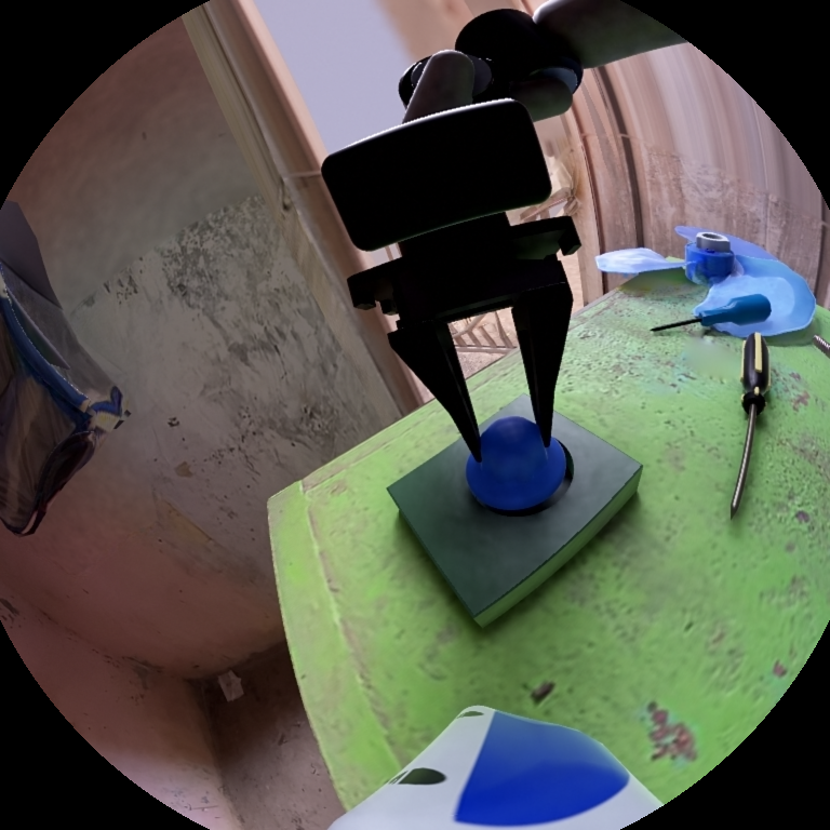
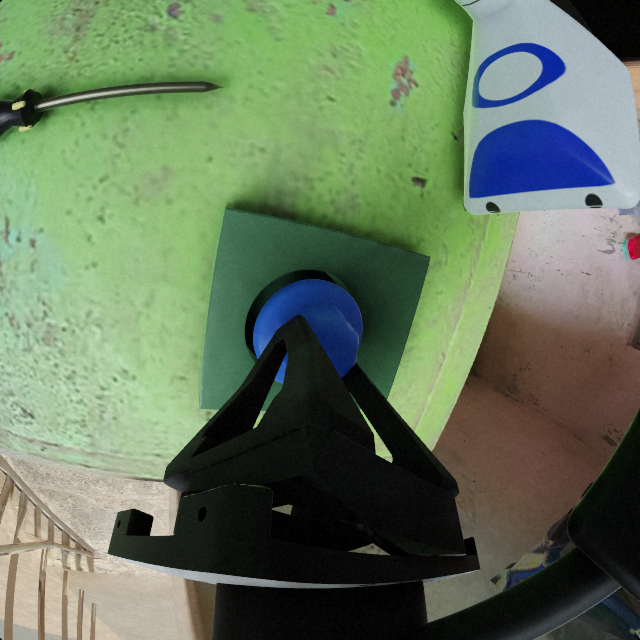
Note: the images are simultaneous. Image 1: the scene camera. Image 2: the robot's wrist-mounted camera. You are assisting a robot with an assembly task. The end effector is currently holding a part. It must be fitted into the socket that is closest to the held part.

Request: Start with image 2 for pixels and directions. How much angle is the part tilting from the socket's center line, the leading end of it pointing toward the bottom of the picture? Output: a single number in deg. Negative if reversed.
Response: 1

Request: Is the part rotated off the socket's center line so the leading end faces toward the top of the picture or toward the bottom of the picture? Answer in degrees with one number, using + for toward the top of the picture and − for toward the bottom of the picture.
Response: -1

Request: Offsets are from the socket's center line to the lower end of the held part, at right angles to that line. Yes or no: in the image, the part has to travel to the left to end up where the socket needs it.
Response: Yes

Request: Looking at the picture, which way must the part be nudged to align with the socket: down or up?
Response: Up

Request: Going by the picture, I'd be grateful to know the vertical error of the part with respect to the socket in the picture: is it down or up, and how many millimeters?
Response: Down, 2.1 mm

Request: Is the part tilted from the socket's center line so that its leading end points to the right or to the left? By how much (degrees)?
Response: 1 deg right
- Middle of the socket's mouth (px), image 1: (520, 469)
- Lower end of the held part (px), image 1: (515, 466)
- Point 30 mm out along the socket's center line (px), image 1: (513, 432)
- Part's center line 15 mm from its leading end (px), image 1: (512, 448)
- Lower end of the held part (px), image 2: (309, 334)
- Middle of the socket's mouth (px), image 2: (304, 329)
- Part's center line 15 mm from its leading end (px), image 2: (320, 346)
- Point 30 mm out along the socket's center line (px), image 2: (327, 354)
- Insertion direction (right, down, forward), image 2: [-0.36, -0.32, 0.87]
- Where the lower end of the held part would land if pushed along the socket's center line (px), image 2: (307, 332)
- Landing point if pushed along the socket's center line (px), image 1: (516, 470)

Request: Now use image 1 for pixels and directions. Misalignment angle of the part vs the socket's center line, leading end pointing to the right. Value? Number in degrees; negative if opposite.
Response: -1
